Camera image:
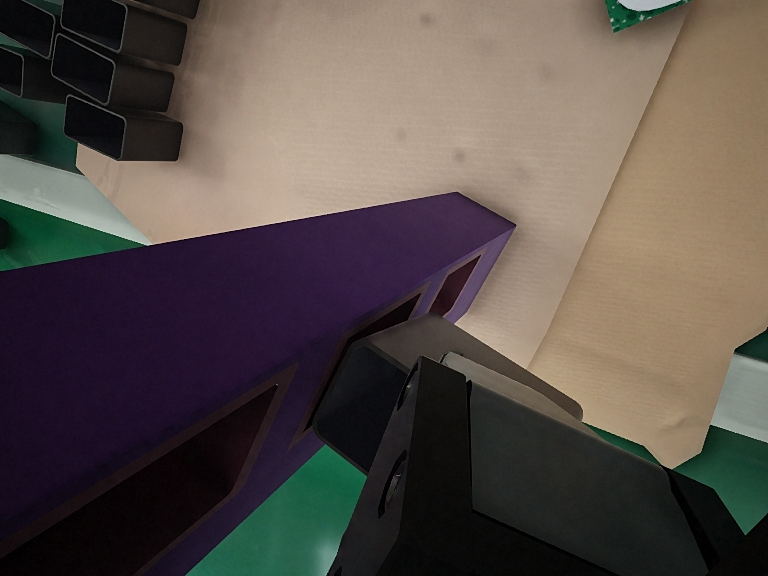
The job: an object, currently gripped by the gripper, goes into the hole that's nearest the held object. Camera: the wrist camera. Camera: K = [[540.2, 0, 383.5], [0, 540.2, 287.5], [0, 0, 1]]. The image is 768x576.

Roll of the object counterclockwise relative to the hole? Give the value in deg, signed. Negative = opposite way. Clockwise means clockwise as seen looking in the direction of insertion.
-6

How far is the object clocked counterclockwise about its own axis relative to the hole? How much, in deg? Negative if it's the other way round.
-6

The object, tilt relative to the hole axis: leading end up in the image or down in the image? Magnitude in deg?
1° up

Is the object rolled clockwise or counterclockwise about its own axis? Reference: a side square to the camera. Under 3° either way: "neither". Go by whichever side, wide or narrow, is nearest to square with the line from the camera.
counterclockwise

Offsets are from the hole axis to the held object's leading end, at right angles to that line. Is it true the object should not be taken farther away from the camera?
No

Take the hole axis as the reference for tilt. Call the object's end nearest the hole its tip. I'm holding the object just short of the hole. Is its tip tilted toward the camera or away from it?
Away from the camera.
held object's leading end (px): x=374, y=360
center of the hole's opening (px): x=369, y=354
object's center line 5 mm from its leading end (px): x=389, y=370
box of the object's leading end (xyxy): [308, 309, 426, 427]
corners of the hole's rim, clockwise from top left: x=348, y=338, x=422, y=291, x=383, y=365, x=302, y=433
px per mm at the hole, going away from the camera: 0.7
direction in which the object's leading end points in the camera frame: [-0.80, -0.51, 0.31]
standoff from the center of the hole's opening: 3.4 mm
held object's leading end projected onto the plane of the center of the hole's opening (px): x=364, y=354
